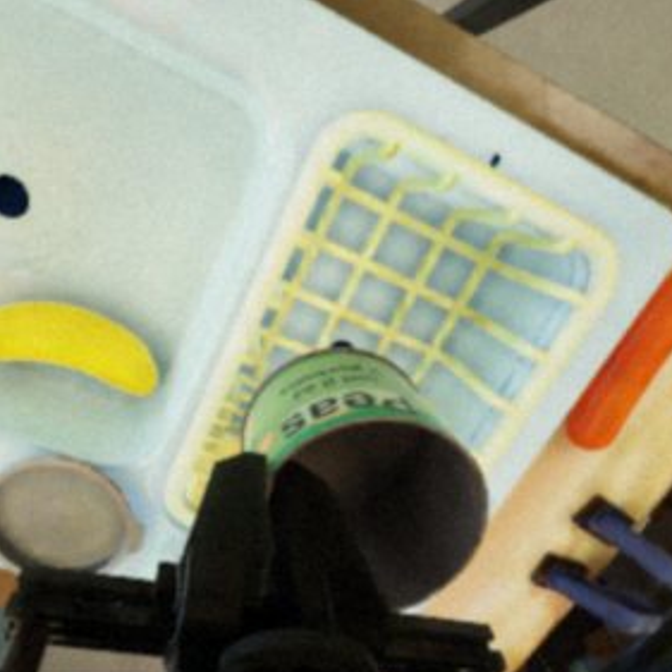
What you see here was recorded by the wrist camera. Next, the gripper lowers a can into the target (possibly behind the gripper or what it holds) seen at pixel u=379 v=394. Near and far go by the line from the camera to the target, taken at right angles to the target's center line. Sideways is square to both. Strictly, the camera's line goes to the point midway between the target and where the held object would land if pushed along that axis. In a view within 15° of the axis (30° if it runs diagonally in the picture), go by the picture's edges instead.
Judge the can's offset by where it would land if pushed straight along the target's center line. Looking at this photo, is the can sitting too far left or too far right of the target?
It's sitting too far left.
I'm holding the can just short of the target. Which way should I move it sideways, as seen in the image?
Right.
